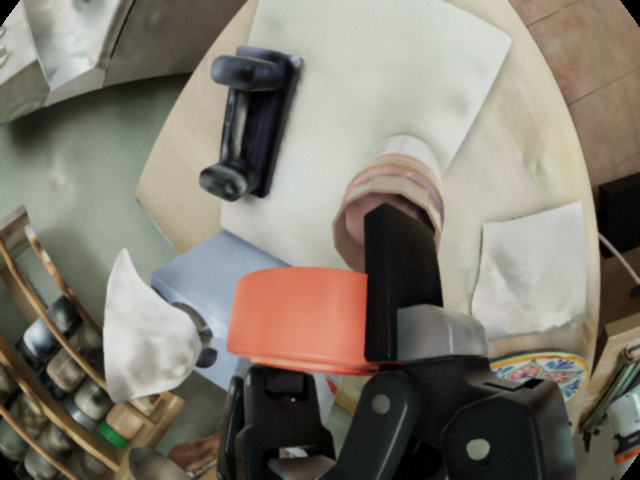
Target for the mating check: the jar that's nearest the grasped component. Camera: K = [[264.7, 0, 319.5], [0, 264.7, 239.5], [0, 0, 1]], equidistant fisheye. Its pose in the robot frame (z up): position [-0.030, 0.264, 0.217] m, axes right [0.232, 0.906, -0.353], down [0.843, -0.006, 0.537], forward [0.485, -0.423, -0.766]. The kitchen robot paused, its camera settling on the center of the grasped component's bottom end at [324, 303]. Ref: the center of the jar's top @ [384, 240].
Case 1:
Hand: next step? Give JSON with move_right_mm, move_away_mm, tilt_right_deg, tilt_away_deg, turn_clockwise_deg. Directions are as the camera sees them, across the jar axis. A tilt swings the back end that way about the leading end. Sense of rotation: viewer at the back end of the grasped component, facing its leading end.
{"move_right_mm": 11.9, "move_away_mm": 0.0, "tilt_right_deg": -17, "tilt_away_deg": -23, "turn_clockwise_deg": 0}

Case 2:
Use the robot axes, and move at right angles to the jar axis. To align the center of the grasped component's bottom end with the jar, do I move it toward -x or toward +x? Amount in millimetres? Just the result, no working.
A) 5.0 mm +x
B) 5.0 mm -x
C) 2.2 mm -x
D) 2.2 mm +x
A

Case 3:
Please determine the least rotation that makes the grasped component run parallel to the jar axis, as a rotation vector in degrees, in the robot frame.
[7, -27, 0]

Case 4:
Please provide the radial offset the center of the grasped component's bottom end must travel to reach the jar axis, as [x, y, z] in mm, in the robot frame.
[5.0, 10.8, 0.0]

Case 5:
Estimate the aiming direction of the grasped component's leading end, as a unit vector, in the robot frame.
[-0.46, -0.12, -0.88]
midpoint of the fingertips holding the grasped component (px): [337, 248]
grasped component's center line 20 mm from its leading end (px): [318, 368]
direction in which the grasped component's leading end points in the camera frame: [0.10, -0.86, 0.50]
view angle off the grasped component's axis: 74°
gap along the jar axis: 43.7 mm
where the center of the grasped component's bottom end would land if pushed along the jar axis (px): [359, 231]
